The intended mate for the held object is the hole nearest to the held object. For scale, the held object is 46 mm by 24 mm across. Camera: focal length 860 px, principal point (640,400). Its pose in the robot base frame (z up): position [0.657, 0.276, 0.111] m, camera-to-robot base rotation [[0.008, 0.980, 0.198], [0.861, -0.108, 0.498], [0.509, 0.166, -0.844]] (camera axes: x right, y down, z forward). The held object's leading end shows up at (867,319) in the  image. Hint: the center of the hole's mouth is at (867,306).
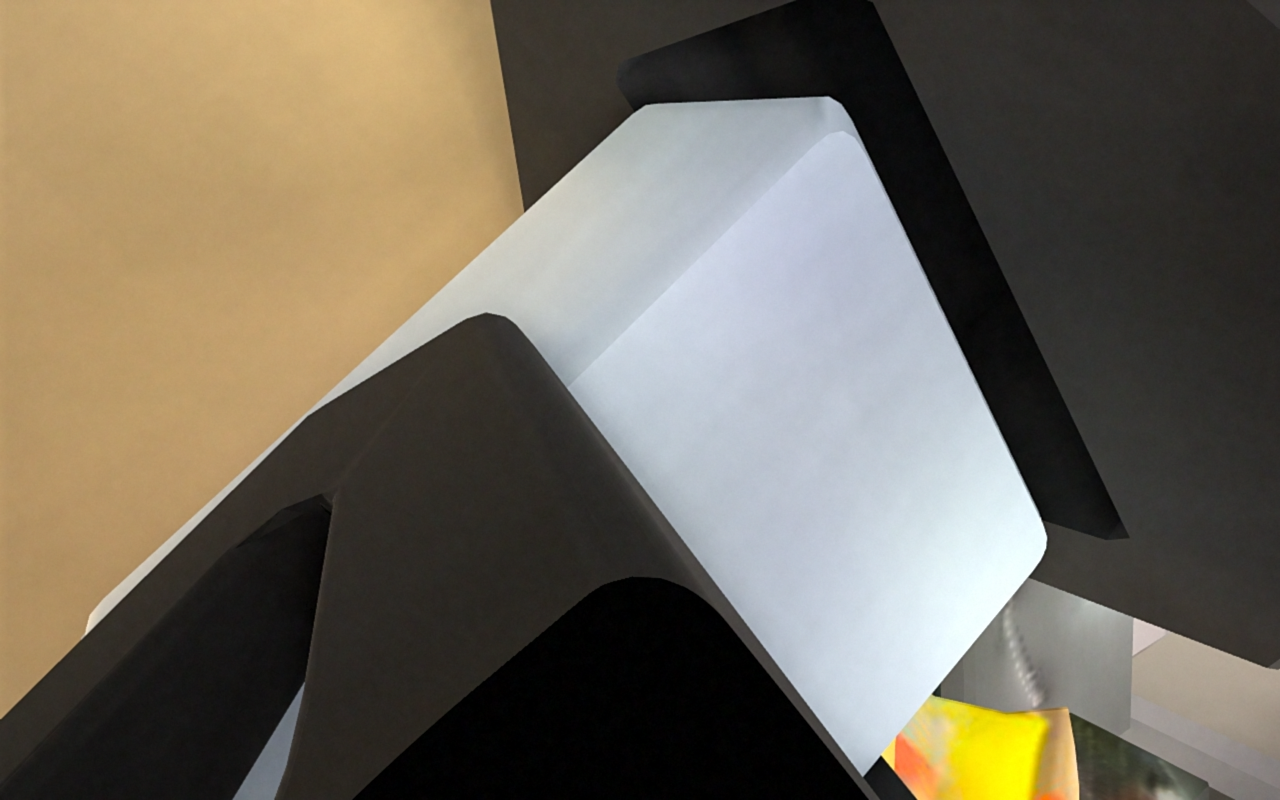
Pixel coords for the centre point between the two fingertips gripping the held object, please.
(639,605)
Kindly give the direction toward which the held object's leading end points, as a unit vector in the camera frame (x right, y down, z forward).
[0.69, -0.70, 0.19]
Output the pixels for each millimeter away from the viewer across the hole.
6.0
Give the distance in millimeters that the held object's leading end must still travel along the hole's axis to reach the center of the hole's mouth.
1 mm
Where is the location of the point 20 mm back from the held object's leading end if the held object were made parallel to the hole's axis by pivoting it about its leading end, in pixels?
(714,496)
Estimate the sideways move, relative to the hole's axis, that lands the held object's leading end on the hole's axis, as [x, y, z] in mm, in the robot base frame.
[-0.3, -0.3, -0.5]
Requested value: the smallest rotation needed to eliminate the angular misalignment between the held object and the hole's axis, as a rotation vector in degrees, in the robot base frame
[-3, -3, 0]
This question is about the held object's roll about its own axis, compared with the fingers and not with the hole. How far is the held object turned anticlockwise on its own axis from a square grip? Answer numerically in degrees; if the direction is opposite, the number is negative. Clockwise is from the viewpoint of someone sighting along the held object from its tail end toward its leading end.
0
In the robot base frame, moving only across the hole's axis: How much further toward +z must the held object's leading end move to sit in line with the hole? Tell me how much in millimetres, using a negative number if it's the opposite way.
-1
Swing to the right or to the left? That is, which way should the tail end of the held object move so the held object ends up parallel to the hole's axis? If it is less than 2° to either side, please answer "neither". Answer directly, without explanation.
right
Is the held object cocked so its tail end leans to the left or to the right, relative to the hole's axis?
left
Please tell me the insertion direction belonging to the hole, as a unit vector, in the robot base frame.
[-0.64, 0.77, 0.00]
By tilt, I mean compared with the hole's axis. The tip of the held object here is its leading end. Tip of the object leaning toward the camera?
Yes
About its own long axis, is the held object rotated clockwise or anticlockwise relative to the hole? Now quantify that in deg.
clockwise, 4°
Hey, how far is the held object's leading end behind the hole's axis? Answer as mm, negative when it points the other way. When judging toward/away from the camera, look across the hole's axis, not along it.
0
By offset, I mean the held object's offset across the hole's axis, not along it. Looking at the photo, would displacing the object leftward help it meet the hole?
Yes
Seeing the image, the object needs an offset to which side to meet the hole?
The left
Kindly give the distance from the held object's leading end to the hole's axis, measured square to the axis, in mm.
1 mm
